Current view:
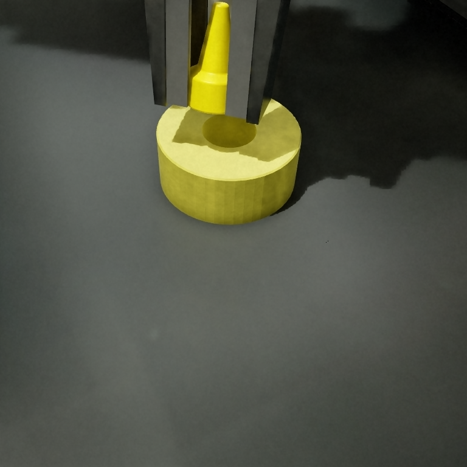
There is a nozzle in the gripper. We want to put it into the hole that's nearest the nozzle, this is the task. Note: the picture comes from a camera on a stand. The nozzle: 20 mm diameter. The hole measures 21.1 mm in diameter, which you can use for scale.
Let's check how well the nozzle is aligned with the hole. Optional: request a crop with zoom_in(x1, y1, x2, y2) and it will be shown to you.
zoom_in(90, 0, 340, 250)
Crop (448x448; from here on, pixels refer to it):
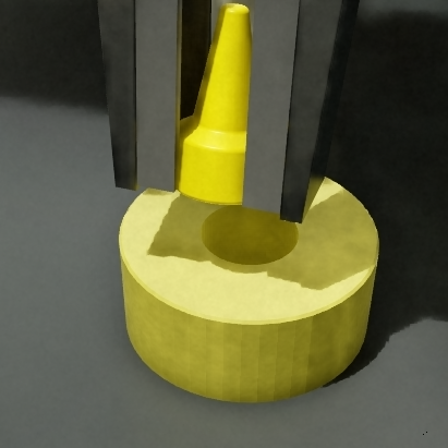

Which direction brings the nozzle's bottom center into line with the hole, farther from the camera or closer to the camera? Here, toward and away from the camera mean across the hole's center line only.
Farther

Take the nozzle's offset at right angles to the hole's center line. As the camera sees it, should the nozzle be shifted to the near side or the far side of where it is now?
the far side

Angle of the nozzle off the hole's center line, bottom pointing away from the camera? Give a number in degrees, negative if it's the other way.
-14

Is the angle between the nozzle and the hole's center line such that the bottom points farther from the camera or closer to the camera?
Closer

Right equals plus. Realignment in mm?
6 mm

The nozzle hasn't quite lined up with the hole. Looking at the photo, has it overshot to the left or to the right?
It has overshot to the left.

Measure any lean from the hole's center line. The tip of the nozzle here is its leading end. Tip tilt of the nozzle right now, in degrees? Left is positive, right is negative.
+3°

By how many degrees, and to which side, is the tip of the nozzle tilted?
3° to the left
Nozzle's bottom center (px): x=221, y=186
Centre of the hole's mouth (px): x=249, y=233
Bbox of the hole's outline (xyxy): [200, 203, 298, 264]
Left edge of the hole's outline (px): x=200, y=231
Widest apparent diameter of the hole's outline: 98 px
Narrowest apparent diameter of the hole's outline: 61 px
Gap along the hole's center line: 17 mm
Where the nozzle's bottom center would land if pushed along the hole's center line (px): x=220, y=251
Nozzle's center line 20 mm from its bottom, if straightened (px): x=222, y=95
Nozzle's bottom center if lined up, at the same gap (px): x=251, y=167
